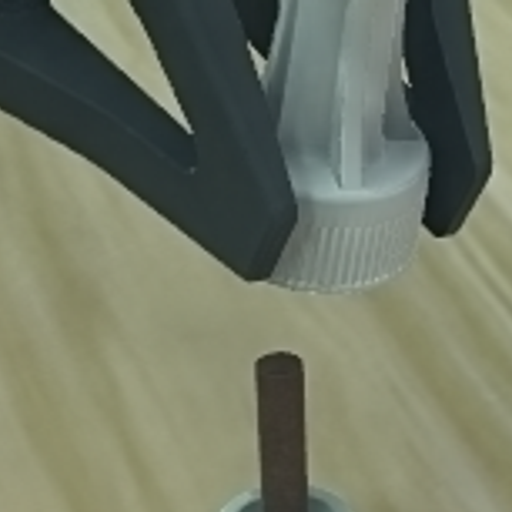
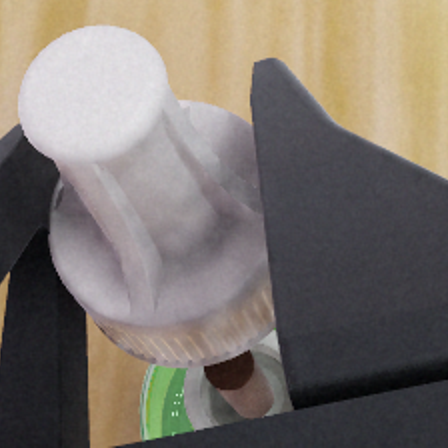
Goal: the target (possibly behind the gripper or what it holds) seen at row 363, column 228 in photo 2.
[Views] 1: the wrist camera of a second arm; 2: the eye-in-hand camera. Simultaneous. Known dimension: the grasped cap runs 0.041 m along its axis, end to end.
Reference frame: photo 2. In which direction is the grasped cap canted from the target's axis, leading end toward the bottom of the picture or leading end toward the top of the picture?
down
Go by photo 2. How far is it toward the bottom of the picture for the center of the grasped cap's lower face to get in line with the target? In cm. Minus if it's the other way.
1.00
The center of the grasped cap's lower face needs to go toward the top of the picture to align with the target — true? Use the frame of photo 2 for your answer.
no
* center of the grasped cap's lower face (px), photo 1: (311,233)
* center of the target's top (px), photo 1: (279,362)
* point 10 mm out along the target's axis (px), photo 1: (276,297)
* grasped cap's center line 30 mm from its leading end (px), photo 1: (340,19)
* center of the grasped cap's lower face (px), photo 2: (191,252)
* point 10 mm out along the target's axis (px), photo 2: (219,351)
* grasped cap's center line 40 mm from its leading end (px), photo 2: (89,90)
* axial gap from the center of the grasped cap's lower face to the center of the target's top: 2.35 cm
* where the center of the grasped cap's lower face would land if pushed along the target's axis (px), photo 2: (216,293)
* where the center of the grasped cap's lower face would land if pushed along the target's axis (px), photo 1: (315,390)
